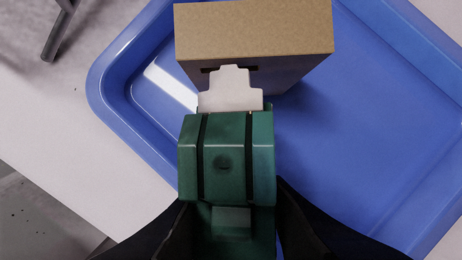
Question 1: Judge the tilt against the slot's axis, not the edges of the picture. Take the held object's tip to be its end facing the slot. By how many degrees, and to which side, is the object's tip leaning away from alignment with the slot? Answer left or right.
2 degrees, right
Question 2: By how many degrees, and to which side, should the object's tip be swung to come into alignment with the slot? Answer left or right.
2 degrees, left
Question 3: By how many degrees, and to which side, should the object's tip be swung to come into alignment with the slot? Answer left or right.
2 degrees, left
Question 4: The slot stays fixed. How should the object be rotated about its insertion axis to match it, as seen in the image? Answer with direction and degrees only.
clockwise 10 degrees
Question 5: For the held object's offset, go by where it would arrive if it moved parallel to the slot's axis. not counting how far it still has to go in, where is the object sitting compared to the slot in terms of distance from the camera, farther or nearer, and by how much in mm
nearer, 14.2 mm
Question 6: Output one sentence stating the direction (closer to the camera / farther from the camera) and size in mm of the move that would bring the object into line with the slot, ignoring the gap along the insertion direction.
Move it 14.2 mm farther from the camera.
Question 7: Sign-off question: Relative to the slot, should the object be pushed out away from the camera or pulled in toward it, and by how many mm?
Out away from the camera, 14.2 mm
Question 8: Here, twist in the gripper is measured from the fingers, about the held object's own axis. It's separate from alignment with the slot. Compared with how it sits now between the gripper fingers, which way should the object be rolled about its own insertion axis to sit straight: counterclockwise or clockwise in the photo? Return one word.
clockwise
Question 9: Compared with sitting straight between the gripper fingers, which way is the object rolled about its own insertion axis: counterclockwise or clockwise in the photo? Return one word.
counterclockwise
